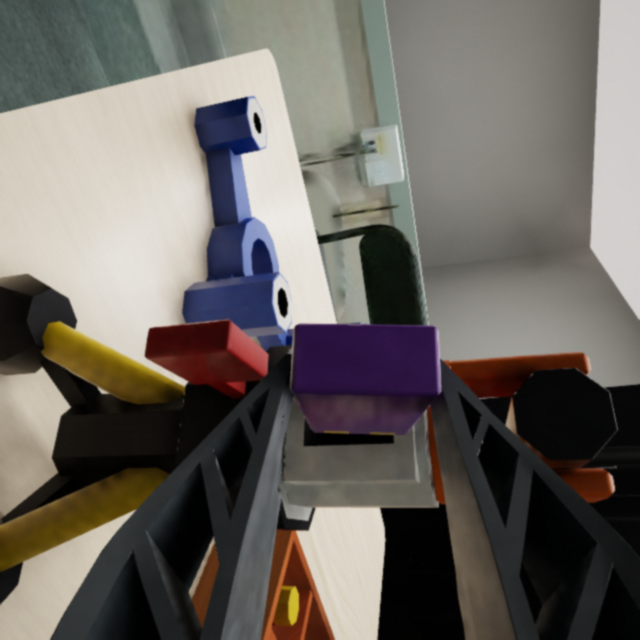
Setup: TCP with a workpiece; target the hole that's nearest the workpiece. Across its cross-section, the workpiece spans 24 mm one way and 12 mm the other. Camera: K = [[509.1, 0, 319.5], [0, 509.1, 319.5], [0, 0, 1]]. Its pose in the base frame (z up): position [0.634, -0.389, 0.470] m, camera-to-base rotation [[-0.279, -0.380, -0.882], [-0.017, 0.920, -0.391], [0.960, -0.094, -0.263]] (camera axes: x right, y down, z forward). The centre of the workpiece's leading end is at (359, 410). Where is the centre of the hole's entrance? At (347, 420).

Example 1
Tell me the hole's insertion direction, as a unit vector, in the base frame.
[-1.00, 0.00, 0.00]
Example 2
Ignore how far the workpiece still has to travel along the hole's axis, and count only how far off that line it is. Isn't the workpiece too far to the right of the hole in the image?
Yes
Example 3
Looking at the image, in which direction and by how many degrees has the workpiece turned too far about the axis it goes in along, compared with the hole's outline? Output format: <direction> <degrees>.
clockwise 2
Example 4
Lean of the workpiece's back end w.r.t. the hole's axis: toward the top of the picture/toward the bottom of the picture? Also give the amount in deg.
3° down
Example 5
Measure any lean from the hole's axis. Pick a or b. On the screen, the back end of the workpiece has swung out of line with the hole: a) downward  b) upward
a
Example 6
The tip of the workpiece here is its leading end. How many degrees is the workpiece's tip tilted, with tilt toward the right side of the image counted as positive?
-13°
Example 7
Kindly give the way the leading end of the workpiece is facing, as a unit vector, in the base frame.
[-0.97, -0.06, -0.23]
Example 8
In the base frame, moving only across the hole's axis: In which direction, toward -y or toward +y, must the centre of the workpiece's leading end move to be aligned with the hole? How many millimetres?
0.3 mm -y
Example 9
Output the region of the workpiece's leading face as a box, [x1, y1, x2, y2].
[310, 385, 408, 435]
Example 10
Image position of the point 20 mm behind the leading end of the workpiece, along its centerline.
(361, 394)
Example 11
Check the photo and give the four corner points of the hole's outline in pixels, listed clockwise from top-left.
(304, 399), (392, 394), (394, 443), (303, 446)
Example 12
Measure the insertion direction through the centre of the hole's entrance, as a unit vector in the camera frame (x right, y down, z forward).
[0.28, 0.38, 0.88]
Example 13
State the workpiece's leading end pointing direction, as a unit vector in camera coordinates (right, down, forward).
[0.05, 0.34, 0.94]
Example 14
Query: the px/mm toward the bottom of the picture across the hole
3.6
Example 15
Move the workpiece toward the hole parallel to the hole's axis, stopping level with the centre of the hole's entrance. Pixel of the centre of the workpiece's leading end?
(369, 420)
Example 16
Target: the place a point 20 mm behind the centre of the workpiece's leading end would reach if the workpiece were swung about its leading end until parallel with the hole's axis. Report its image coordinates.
(339, 389)
